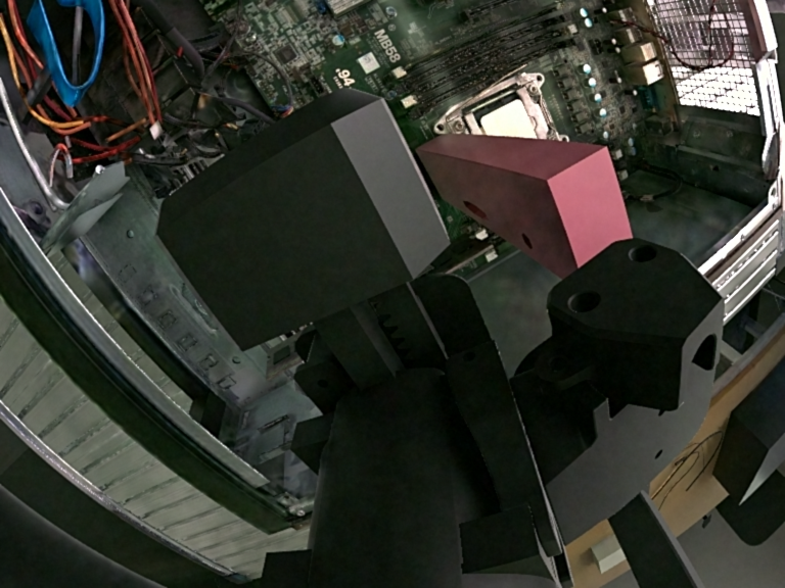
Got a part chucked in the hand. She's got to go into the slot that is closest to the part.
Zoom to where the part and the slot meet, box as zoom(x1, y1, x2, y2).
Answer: zoom(390, 180, 540, 330)
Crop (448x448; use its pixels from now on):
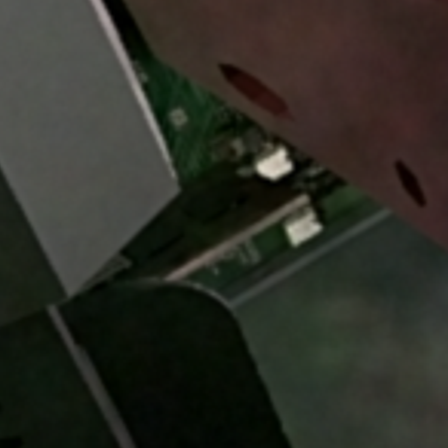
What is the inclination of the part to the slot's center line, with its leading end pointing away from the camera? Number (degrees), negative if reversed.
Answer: 8
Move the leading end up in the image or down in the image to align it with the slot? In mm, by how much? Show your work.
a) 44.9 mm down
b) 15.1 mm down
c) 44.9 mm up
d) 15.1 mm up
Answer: Leading end at (265, 177), slot at (253, 90)
Gap along the axis ≈ 7.3 mm
Pushed straight in, it lands at (299, 158)
Its miss has a component of 82.1 px down in the image
Scale that way ≈ 5.42 px/mm
Offset = 82.1 / 5.42 = 15.1 mm
=> d
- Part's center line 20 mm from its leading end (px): (174, 231)
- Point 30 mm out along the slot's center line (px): (115, 170)
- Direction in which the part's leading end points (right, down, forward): [0.86, -0.51, 0.06]
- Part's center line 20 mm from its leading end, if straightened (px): (172, 232)
